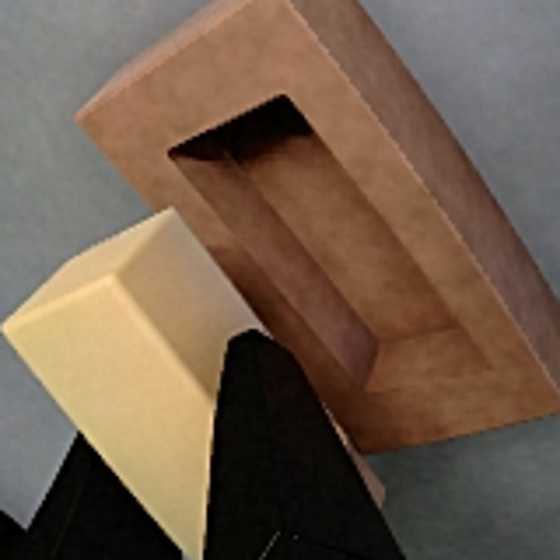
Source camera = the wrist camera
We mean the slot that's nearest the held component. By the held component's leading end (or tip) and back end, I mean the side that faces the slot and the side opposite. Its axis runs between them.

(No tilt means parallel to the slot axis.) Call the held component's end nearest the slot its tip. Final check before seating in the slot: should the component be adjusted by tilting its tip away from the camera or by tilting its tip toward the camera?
It should be adjusted by tilting its tip 13.9° toward the camera.
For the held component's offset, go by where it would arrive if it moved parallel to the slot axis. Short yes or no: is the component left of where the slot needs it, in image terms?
Yes
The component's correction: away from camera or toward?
Toward the camera.
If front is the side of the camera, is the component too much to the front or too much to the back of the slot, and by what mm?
Too much to the back, 10 mm.
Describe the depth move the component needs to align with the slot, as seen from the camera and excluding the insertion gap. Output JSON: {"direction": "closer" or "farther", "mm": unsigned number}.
{"direction": "closer", "mm": 10}
